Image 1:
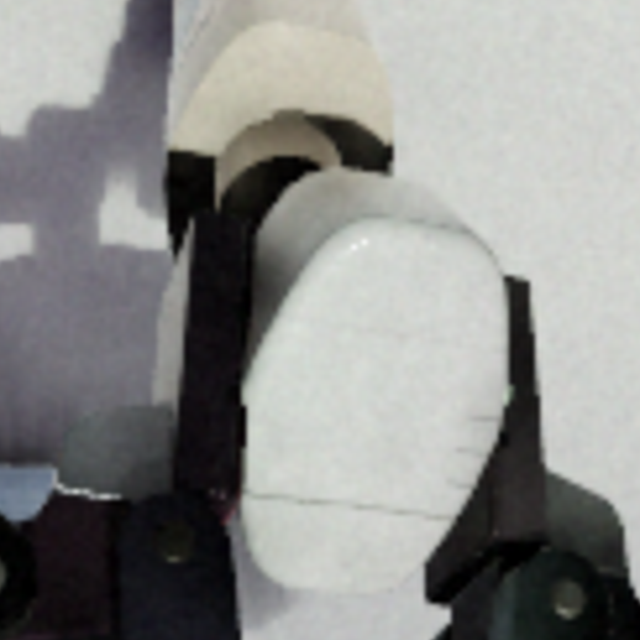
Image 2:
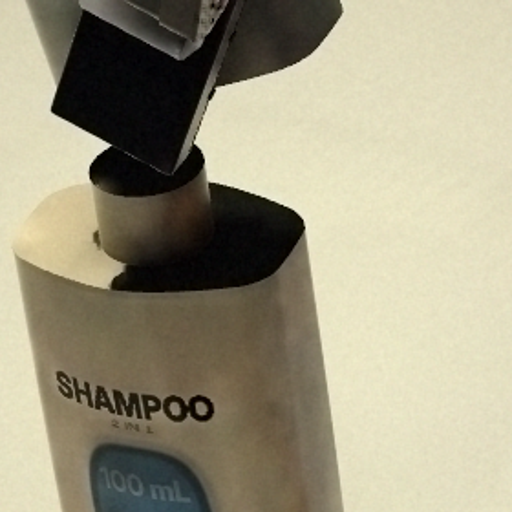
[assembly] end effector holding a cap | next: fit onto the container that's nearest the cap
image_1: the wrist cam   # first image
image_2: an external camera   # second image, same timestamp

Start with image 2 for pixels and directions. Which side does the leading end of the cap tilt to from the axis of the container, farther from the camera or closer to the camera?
Closer
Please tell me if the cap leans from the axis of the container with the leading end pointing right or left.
Right
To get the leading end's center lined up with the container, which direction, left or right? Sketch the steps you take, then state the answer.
Leading end at [197, 46], container at [146, 165]
Gap along the axis ≈ 17.7 mm
Pushed straight on, it lands at [212, 145]
Its miss has a component of 68.8 px right
Scale that way ≈ 6.48 px/mm
Offset = 68.8 / 6.48 = 10.6 mm
Answer: Left
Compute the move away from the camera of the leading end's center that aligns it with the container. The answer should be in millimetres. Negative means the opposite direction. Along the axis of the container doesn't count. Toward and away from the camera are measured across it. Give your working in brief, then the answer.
Image 2: leading end at [197, 46], container at [146, 165]
Image 1: leading end at [338, 346], container at [285, 216]
Let g be the gap along the axis, d the offset away from image 2's camera, and s the offset to the right in image 2
s ≈ 10.6 mm
In image 2 it looks 16.5 mm out along the axis: 0.85 g + 0.52 d - 0.01 s = 16.5
In image 1 it looks 4.1 mm across the axis (right is positive): 0.99 d + 0.11 s = 4.1
Solving: g = 17.7 mm, d = 3.0 mm
Answer: -3.0
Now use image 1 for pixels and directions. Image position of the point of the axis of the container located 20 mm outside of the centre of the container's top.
[297, 292]
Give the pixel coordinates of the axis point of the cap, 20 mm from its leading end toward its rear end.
[368, 412]
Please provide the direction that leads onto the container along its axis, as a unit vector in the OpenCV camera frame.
[-0.09, -0.58, 0.81]
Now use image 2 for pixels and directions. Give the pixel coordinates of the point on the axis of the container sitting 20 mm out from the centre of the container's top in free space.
[127, 53]
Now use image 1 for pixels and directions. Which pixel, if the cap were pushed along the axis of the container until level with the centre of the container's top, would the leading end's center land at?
[324, 276]
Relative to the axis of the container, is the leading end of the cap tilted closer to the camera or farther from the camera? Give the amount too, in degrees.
Farther, 11°
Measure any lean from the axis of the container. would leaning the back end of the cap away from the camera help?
yes
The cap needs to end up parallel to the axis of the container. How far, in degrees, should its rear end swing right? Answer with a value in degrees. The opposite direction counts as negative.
-5
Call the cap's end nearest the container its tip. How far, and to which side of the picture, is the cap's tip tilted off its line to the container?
5° to the left
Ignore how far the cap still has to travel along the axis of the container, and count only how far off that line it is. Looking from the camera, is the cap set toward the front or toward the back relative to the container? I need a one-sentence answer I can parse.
It is set toward the back.
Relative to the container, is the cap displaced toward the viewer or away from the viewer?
Away from the viewer
